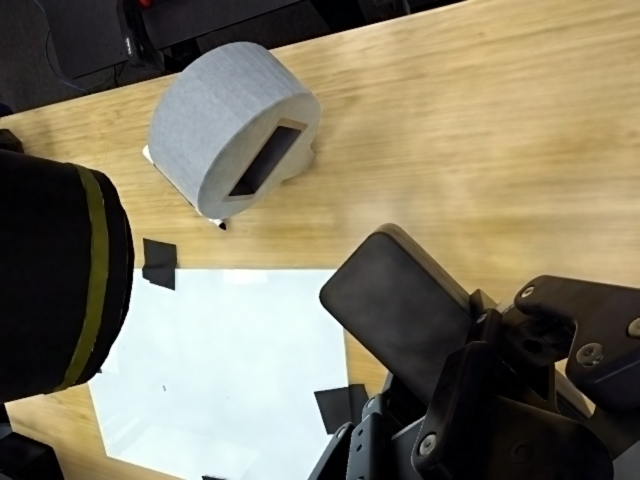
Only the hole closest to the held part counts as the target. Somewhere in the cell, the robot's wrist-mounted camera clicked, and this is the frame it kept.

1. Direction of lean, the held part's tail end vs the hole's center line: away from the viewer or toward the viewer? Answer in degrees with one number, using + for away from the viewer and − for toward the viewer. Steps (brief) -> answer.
If it were straight, the held part would be seen about 90° from end-on
It's seen about 87° from end-on
Its tail end leans 90 - 87 = 3° toward the viewer, so its leading end points away from the viewer
So: -3

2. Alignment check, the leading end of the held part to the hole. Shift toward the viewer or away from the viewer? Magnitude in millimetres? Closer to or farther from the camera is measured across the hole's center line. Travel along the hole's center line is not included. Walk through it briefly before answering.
Leading end at [350, 255], hole at [265, 163]
Gap along the axis ≈ 81.4 mm
Pushed straight in, it lands at [245, 149]
Its miss has a component of 23.5 px toward the viewer
Scale that way ≈ 0.7 px/mm
Offset = 23.5 / 0.7 = 33.6 mm
So: away, 33.6 mm

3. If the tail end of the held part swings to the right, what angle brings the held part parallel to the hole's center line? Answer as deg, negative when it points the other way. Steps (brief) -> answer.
Leading end at [350, 255]
50 mm back along its center line: [422, 324]
If it were straight, that would be at [419, 325]
The difference has a component of 2.5 px to the right
At about 1.98 px/mm, that's 2.5 / 1.98 = 1.3 mm
Its tail end leans asin(1.3 / 50) = 1° that way, so its leading end points to the left
So: -1

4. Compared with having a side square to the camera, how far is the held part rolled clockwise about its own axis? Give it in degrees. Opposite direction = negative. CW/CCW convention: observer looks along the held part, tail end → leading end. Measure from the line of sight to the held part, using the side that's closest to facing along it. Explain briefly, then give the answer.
Across its leading end, its midline runs from [324, 282] to [378, 224]
Square to the camera, that would run from [321, 285] to [380, 224]
So it's rolled about 21° anticlockwise
So: -21

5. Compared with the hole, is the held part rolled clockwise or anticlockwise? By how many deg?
0°

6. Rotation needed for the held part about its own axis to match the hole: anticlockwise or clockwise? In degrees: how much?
0°

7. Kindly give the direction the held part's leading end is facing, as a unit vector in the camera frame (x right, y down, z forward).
[-0.71, -0.69, 0.16]

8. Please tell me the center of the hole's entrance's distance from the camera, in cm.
21.5 cm

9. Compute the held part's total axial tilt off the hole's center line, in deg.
4°
